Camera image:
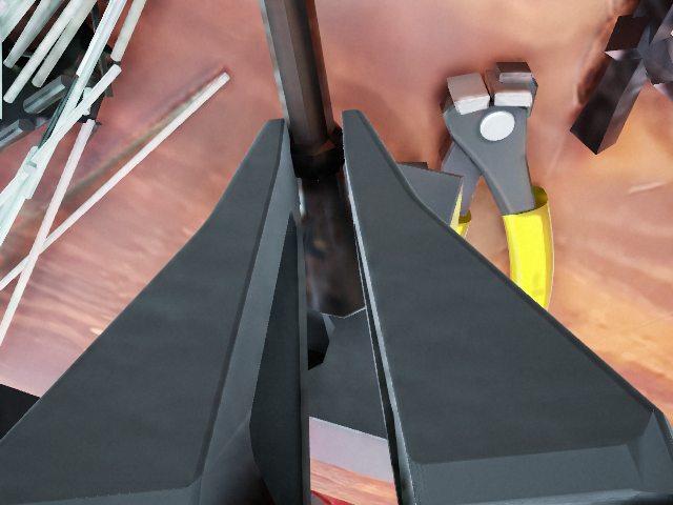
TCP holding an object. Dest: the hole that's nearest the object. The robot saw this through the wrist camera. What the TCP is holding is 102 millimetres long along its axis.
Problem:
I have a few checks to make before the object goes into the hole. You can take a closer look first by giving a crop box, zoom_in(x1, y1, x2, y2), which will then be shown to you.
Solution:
zoom_in(120, 70, 510, 460)
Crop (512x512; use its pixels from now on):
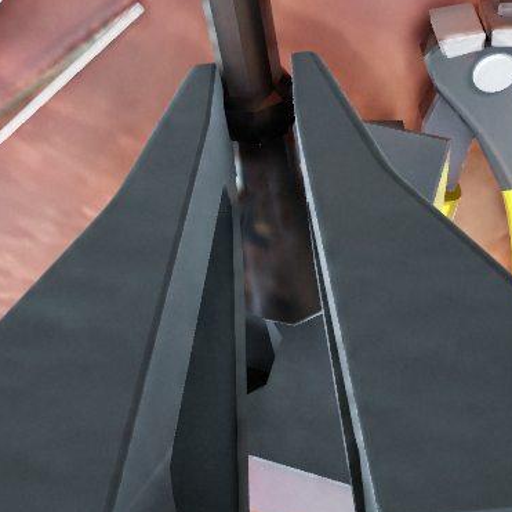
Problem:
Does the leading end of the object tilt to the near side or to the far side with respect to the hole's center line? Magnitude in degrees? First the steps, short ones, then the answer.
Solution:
If it were straight, the object would be seen about 23° from end-on
It's seen about 41° from end-on
Its back end leans 41 - 23 = 18° to the far side, so its leading end points to the near side
Answer: near side, 18°
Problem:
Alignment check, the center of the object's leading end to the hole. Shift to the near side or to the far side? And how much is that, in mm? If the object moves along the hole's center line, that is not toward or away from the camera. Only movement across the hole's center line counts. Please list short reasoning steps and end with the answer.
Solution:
Leading end at (292, 294), hole at (216, 345)
Gap along the axis ≈ 7.2 mm
Pushed straight in, it lands at (295, 311)
Its miss has a component of 9.1 px to the far side
Scale that way ≈ 5.85 px/mm
Offset = 9.1 / 5.85 = 1.6 mm
Answer: near side, 1.6 mm
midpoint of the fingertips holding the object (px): (260, 96)
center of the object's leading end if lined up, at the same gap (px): (209, 328)
